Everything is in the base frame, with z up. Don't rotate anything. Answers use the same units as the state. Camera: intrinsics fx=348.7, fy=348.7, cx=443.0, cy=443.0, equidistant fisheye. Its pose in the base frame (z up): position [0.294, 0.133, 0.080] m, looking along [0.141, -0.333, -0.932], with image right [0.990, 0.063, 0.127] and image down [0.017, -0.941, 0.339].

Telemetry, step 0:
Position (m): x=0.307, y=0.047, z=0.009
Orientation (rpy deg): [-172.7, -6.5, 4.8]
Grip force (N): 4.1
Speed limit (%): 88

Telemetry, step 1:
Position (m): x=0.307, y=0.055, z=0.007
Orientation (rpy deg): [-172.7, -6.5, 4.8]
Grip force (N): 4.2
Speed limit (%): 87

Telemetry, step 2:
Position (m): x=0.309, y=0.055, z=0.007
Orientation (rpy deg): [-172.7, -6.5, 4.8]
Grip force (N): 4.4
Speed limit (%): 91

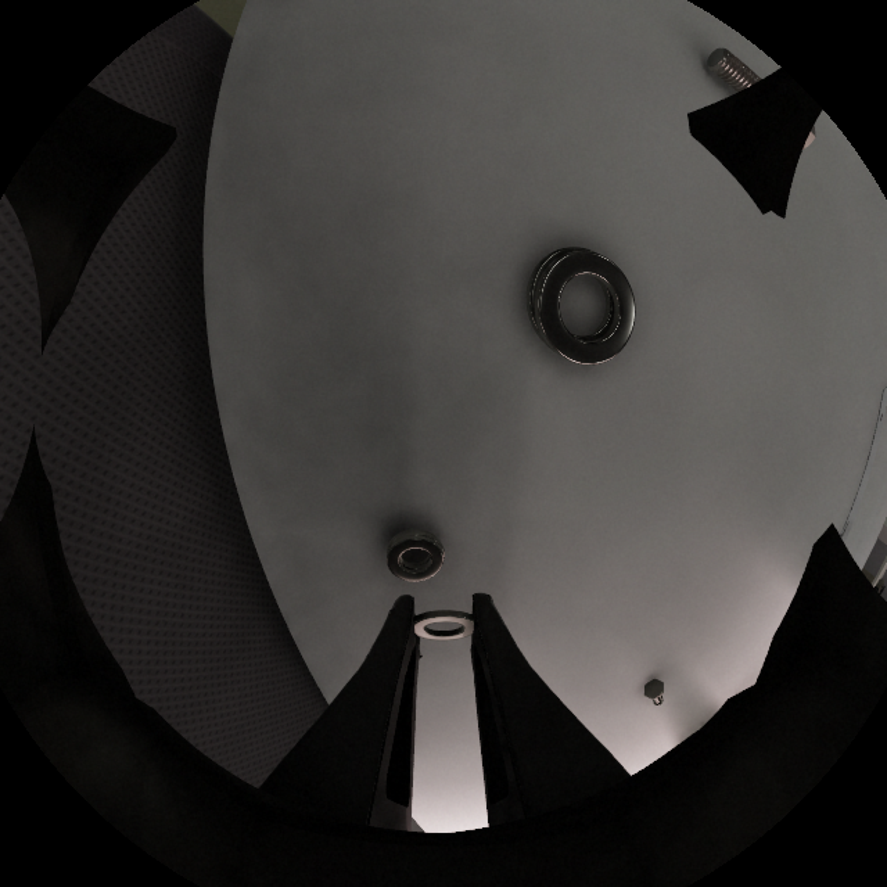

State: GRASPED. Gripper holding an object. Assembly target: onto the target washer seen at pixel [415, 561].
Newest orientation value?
[-172.7, -6.5, 4.8]
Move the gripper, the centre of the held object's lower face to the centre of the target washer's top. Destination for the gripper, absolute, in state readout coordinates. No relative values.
x=0.303, y=0.056, z=-0.020
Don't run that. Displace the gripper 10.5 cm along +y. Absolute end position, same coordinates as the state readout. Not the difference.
x=0.309, y=0.160, z=0.007
